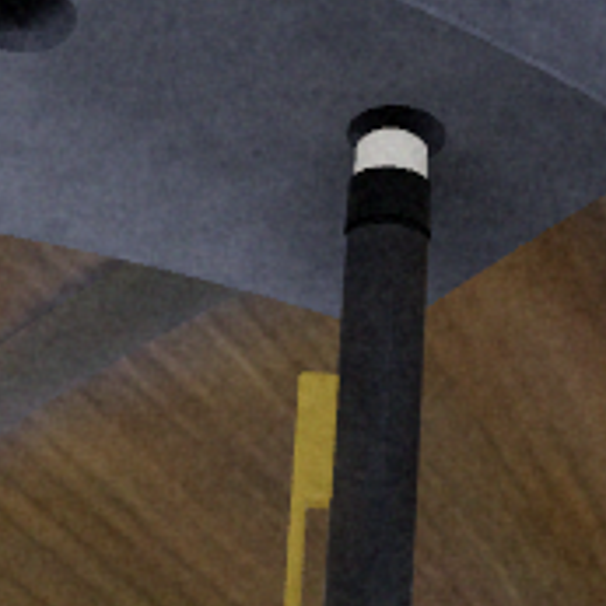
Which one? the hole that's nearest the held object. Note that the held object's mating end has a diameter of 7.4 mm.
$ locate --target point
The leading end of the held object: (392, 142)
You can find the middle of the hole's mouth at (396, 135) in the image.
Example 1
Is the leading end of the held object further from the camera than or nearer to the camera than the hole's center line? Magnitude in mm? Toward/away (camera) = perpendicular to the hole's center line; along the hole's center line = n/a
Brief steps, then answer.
Leading end at (392, 142), hole at (396, 135)
Gap along the axis ≈ 2.2 mm
Pushed straight in, it lands at (393, 125)
Its miss has a component of 10.6 px nearer to the camera
Scale that way ≈ 6.63 px/mm
Offset = 10.6 / 6.63 = 1.6 mm
So: nearer, 1.6 mm

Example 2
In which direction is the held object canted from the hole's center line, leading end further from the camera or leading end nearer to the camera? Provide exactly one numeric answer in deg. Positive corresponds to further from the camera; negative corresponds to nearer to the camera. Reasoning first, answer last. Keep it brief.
If it were straight, the held object would be seen about 50° from end-on
It's seen about 56° from end-on
Its back end leans 56 - 50 = 6° further from the camera, so its leading end points nearer to the camera
So: -6
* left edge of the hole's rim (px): (345, 134)
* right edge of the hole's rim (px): (446, 138)
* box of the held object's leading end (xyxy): [357, 124, 427, 160]
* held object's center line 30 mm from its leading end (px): (375, 446)
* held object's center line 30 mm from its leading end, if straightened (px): (379, 433)
